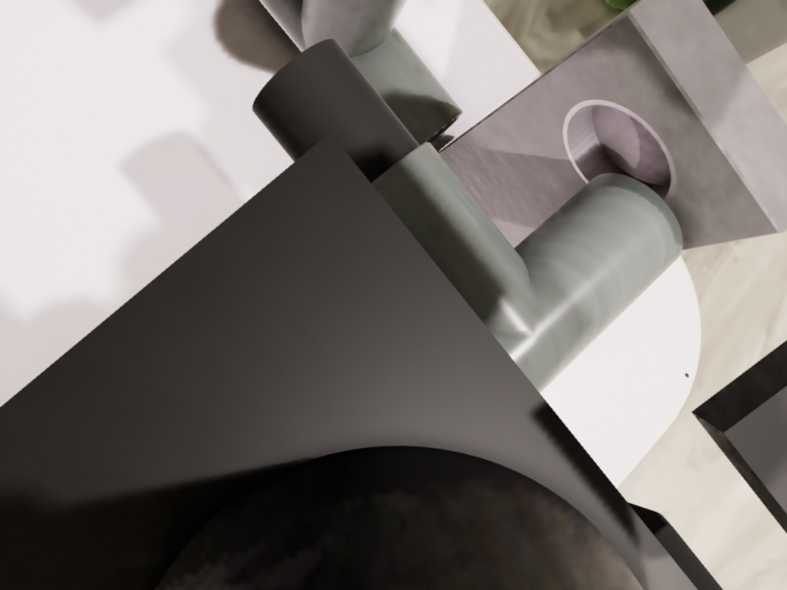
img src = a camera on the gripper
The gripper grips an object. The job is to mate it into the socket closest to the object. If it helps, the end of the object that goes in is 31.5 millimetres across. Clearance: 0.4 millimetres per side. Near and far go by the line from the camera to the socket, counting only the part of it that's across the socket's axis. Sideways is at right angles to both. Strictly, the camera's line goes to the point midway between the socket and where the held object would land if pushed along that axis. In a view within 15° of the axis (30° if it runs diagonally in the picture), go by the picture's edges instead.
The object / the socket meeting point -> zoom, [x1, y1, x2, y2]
[427, 50, 787, 410]
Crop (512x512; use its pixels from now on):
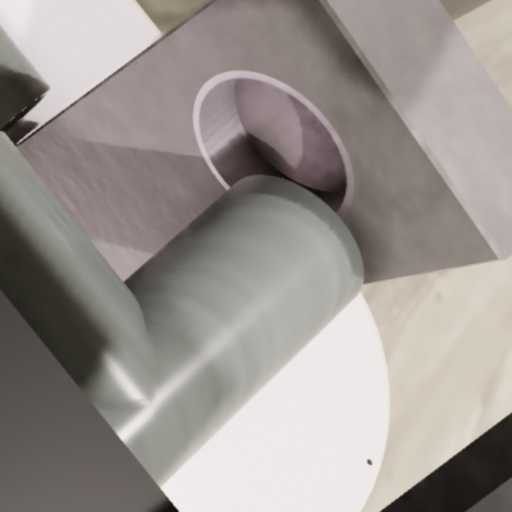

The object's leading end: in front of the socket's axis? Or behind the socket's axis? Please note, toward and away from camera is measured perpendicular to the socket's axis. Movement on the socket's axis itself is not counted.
Behind

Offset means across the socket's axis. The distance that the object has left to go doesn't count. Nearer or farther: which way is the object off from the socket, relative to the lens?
Farther

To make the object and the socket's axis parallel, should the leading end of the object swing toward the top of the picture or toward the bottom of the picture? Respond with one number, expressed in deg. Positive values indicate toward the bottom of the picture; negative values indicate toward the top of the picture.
-1

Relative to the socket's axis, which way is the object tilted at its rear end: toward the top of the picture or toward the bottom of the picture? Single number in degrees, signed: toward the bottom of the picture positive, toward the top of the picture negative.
-1
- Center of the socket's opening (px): (268,154)
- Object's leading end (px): (293,241)
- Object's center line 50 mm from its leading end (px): (115,406)
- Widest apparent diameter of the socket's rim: 176 px
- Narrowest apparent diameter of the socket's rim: 111 px
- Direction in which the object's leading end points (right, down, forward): [0.73, -0.63, 0.26]
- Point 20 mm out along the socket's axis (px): (198,218)
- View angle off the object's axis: 56°
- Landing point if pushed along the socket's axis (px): (300,234)
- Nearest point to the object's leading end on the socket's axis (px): (261,161)
